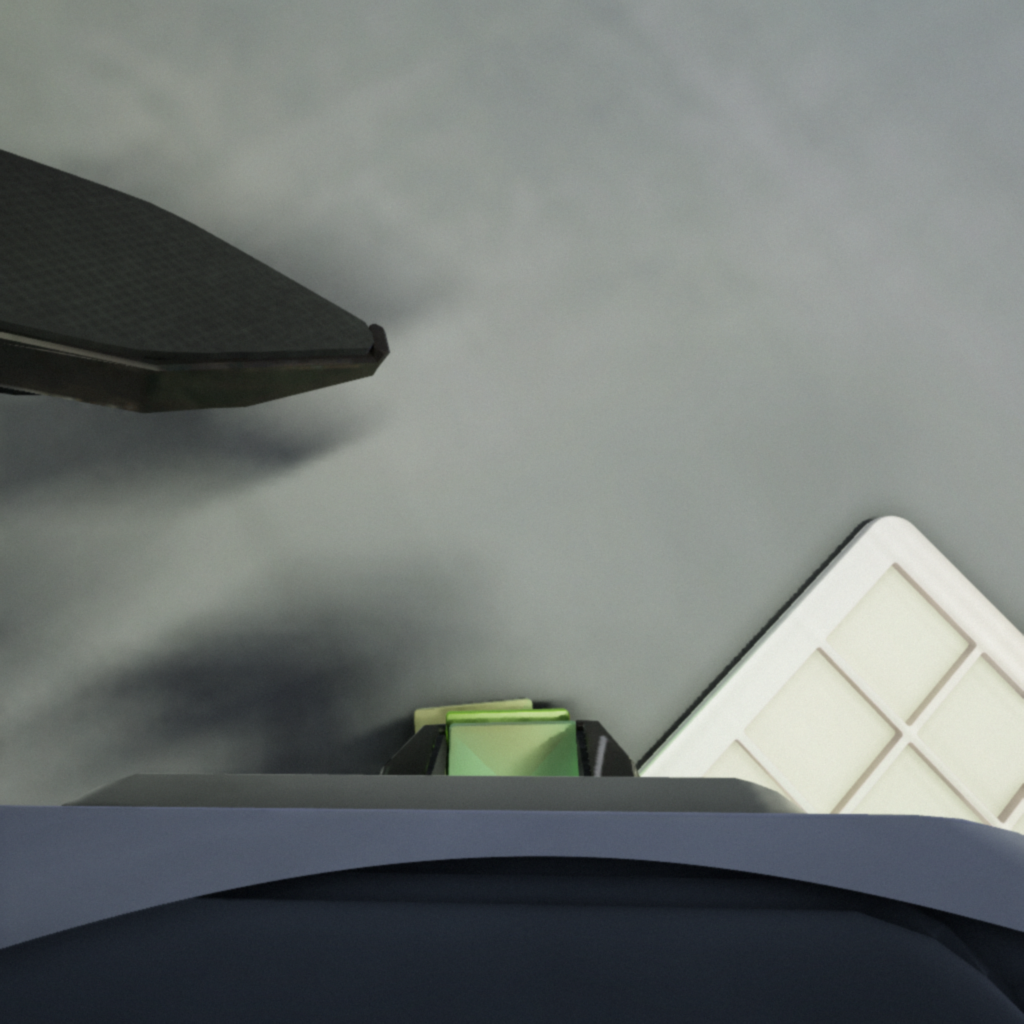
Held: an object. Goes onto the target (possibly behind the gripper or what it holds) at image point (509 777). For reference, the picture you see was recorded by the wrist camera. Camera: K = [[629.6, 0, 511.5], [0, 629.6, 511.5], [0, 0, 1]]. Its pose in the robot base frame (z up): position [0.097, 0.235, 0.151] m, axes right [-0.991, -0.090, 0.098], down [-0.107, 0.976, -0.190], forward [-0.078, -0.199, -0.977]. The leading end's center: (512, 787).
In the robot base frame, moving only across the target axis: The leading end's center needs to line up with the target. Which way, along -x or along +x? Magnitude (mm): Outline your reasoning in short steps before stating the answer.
Move right ≈ -0.5 mm, along [-1.00, -0.09, 0.00]
Move down in the image ≈ -1.5 mm, along [-0.09, 1.00, 0.00]
x: -0.5 × -1.0 + -1.5 × -0.09 = 0.6 mm
=> 0.6 mm +x

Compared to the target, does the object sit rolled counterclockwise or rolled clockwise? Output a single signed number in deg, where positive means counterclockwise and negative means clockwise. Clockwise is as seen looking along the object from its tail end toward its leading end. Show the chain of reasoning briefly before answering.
Across its leading end, its midline runs from (448, 790) to (575, 785)
Matched to the target, that would run from (448, 790) to (575, 784)
So it's rolled about 1° clockwise
=> -1

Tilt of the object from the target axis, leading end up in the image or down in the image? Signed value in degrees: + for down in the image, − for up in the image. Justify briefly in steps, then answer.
Leading end at (512, 787)
10 mm back along its center line: (520, 805)
If it were straight, that would be at (518, 800)
The difference has a component of 5.5 px down in the image
At about 5.61 px/mm, that's 5.5 / 5.61 = 1.0 mm
Its tail end leans asin(1.0 / 10) = 6° that way, so its leading end points up in the image
=> -6

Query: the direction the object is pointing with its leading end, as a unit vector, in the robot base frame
[0.05, -0.09, -0.99]

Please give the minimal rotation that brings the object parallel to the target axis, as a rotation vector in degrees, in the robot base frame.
[5, 3, 0]

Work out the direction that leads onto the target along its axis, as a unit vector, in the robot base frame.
[0.00, 0.00, -1.00]

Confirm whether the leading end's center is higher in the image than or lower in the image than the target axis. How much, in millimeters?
1.5 mm lower

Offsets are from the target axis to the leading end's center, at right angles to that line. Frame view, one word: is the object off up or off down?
down

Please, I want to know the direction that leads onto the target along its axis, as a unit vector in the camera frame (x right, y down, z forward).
[-0.10, 0.19, 0.98]

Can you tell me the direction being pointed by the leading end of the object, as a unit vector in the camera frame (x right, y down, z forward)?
[-0.14, 0.09, 0.99]

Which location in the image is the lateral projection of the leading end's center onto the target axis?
(510, 780)

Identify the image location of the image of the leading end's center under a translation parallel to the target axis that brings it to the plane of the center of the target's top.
(511, 784)

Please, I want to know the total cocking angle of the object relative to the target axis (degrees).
6
